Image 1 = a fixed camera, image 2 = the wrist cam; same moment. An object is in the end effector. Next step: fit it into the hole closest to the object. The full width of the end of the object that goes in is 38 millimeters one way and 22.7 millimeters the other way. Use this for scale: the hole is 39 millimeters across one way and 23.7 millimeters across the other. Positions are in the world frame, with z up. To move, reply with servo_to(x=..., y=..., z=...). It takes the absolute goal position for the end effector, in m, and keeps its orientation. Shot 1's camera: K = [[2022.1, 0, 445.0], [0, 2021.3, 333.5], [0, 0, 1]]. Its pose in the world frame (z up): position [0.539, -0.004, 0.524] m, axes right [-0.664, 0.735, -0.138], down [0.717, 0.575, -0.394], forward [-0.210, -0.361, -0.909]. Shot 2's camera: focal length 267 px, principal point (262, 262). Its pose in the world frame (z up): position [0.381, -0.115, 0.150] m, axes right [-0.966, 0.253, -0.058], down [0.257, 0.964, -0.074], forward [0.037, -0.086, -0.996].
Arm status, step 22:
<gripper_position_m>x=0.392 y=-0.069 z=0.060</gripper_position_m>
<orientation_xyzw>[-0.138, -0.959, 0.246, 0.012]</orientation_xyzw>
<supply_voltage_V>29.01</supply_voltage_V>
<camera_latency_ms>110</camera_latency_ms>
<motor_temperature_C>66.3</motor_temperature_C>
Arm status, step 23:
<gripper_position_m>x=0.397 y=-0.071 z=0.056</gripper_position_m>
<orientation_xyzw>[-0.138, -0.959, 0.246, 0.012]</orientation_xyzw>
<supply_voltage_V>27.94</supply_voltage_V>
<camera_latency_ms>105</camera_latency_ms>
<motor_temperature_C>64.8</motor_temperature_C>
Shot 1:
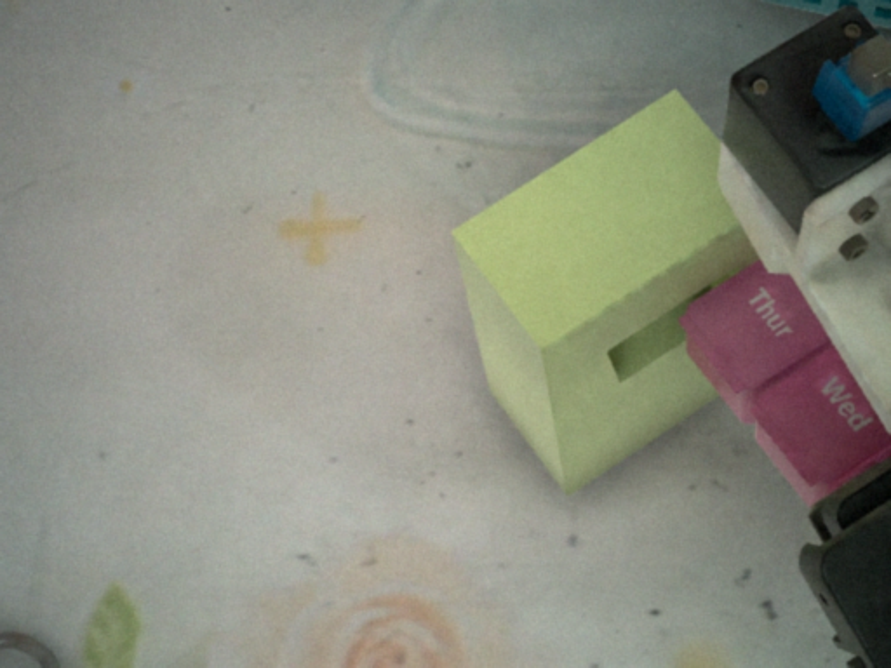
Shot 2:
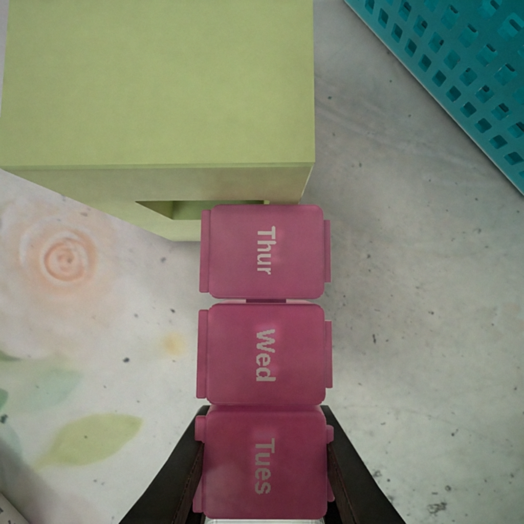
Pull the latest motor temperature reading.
64.8 C

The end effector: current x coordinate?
0.397

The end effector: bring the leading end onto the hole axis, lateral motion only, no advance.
servo_to(x=0.415, y=-0.076, z=0.058)
